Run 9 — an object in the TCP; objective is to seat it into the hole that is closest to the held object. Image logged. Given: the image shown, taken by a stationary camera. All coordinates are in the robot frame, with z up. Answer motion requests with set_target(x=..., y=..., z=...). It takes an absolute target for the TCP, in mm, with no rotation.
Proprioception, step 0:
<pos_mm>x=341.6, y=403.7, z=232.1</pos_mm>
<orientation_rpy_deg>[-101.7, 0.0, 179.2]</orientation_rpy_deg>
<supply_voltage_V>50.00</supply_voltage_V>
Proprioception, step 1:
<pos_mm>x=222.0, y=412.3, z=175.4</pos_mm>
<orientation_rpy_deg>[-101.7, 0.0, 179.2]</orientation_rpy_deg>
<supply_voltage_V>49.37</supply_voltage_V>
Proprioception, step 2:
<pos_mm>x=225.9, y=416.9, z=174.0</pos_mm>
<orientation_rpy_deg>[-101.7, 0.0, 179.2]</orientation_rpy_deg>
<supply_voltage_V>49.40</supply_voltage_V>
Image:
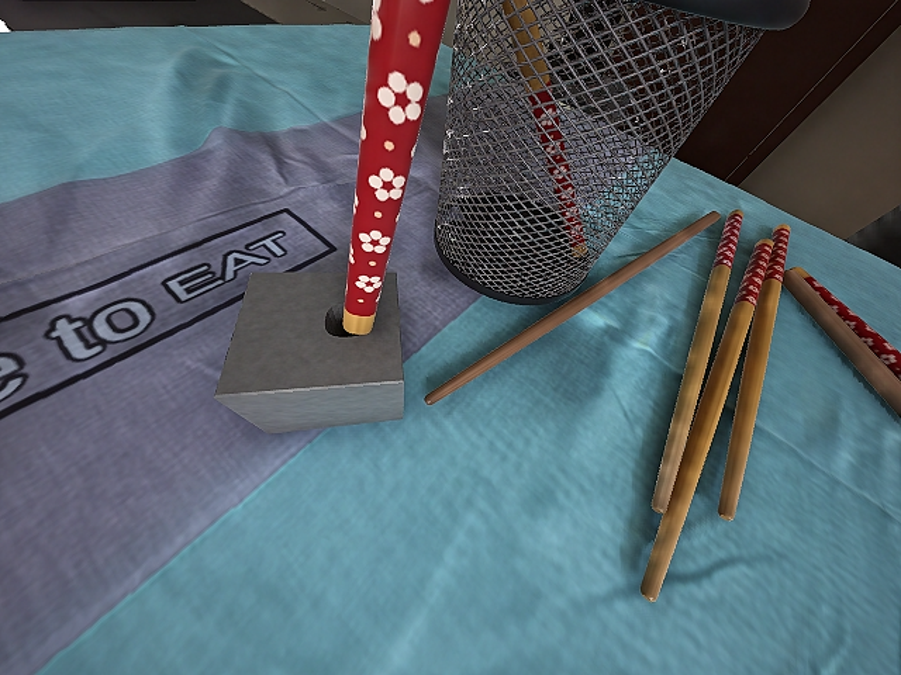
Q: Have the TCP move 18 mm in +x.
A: set_target(x=243.9, y=416.9, z=174.0)
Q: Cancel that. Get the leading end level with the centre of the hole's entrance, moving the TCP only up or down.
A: set_target(x=225.9, y=416.9, z=172.6)
